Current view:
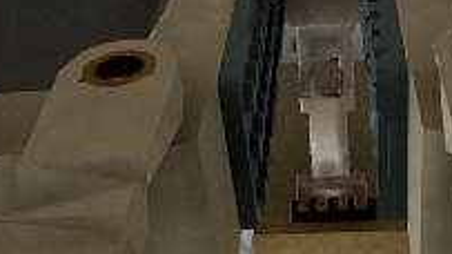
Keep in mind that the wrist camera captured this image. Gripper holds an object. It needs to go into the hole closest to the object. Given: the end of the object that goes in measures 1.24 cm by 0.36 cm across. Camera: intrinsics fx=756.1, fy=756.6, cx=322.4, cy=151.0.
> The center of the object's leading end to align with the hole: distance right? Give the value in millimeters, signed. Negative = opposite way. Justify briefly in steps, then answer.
Leading end at (332, 206), hole at (333, 210)
Gap along the axis ≈ 0.9 mm
Pushed straight in, it lands at (332, 210)
Its miss has a component of 0.8 px left
Scale that way ≈ 5.36 px/mm
Offset = 0.8 / 5.36 = 0.1 mm
So: 0.1
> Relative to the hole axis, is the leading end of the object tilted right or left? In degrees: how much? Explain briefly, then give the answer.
Leading end at (332, 206)
30 mm back along its center line: (325, 52)
If it were straight, that would be at (327, 59)
The difference has a component of 2.2 px left
At about 5.99 px/mm, that's 2.2 / 5.99 = 0.4 mm
Its rear end leans asin(0.4 / 30) = 1° that way, so its leading end points right
So: Right, 1 deg
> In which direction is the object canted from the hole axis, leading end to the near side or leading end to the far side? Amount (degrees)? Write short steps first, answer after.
Leading end at (332, 206)
30 mm back along its center line: (325, 52)
If it were straight, that would be at (327, 59)
The difference has a component of 8.4 px to the far side
At about 2.52 px/mm, that's 8.4 / 2.52 = 3.3 mm
Its rear end leans asin(3.3 / 30) = 6° that way, so its leading end points to the near side
So: Near side, 6 deg
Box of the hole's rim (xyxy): [289, 197, 377, 223]
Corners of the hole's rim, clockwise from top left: (290, 199), (375, 197), (377, 220), (289, 223)
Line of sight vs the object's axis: 60 deg
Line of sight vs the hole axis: 54 deg
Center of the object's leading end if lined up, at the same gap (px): (333, 206)
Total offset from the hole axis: 0.2 mm
